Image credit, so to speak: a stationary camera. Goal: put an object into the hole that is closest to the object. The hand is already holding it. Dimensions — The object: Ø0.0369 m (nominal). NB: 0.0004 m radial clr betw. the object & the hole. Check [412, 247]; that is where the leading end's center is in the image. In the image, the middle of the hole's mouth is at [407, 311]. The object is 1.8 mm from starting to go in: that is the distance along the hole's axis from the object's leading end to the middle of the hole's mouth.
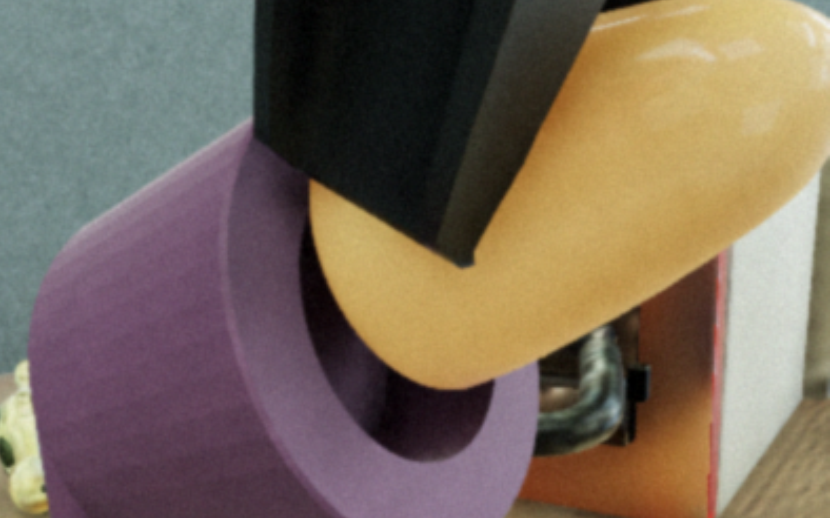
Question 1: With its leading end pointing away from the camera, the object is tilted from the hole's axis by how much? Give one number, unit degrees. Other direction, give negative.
+4
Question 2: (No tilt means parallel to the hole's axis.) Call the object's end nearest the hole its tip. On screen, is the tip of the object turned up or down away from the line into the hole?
down
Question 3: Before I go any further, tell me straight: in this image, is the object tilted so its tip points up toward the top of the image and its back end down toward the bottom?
No
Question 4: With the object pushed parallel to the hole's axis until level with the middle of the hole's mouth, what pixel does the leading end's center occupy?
[400, 252]
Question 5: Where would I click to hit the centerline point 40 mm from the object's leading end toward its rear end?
[777, 82]
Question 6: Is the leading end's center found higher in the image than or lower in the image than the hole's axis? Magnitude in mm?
Higher, 7.2 mm
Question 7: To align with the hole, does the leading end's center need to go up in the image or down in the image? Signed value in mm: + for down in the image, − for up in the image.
+7.2
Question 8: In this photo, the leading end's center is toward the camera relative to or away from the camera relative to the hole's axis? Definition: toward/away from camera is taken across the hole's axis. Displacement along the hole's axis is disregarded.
Away
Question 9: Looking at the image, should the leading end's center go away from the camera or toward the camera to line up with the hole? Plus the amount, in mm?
Toward, 3.0 mm
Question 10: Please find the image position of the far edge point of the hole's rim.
[481, 281]
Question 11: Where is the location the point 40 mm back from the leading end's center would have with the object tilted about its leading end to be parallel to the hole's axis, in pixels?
[794, 95]
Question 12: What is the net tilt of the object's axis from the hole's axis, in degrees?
5°
